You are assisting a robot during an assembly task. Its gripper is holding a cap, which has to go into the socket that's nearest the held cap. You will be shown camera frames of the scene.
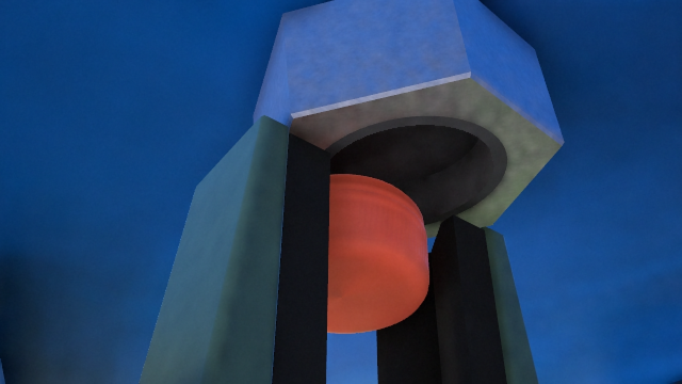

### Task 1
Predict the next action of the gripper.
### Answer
Tilt the cap's rear end 6° right and 8° farther from the camera, pivoting on its leading end. Move the cap 12 mm right and 5 mm closer to the camera. Then guide it straight in.

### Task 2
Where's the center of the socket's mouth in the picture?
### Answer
(406, 179)

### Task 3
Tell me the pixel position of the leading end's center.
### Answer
(344, 223)

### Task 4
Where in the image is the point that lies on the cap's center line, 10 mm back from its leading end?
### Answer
(342, 271)

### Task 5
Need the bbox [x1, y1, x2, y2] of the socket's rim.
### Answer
[318, 125, 493, 223]

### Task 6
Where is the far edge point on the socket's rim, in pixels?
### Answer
(408, 222)

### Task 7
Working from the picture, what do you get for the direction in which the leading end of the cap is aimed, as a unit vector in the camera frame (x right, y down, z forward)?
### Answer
[0.02, -0.77, 0.64]

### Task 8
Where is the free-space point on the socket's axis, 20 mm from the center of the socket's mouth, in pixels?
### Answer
(424, 286)

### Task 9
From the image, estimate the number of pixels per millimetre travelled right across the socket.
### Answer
5.9

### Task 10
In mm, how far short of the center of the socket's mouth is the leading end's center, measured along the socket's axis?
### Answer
4 mm

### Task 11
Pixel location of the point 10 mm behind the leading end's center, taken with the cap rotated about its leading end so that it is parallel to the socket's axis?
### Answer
(350, 275)

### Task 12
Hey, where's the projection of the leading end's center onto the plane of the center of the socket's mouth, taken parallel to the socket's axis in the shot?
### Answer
(342, 204)
